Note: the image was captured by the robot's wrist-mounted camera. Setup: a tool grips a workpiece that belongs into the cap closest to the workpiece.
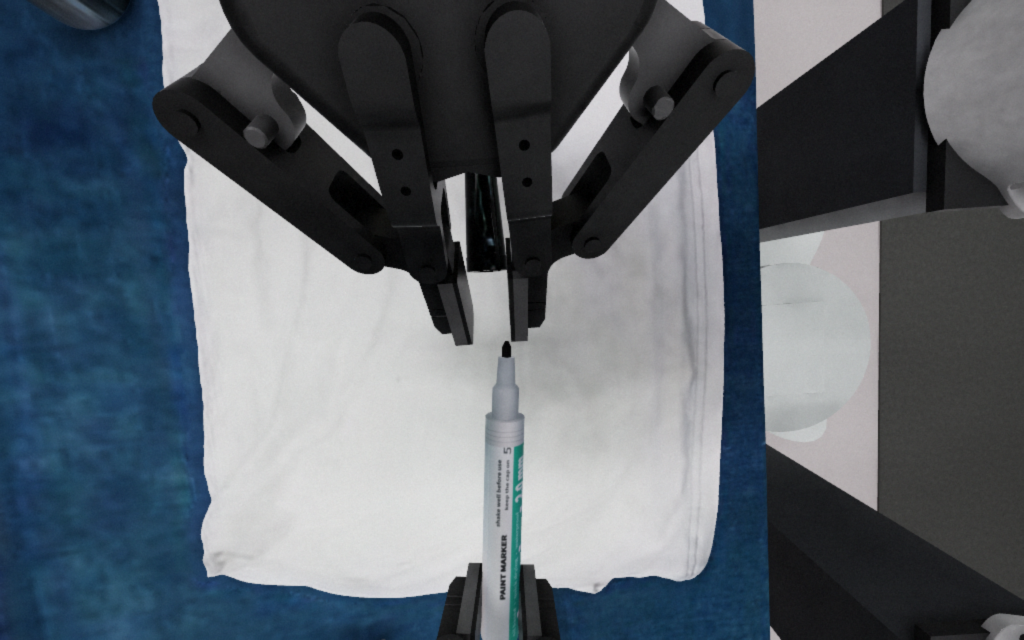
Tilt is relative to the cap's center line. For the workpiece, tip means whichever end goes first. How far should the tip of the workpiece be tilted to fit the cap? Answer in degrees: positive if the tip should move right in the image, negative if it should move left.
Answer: -5°
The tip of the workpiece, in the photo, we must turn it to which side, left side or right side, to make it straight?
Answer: left
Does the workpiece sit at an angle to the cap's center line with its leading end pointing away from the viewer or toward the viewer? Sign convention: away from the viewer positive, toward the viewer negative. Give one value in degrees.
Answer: +1
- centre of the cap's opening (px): [487, 271]
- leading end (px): [506, 341]
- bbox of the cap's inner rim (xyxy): [473, 270, 501, 272]
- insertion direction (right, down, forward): [-0.07, -0.99, -0.08]
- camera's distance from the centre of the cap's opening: 15.3 cm
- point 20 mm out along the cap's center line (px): [490, 320]
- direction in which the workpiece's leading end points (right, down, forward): [0.02, -1.00, -0.06]
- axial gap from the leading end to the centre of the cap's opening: 29.0 mm
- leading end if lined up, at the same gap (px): [492, 341]
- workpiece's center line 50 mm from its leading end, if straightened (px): [514, 457]
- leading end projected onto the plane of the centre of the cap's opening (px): [502, 270]
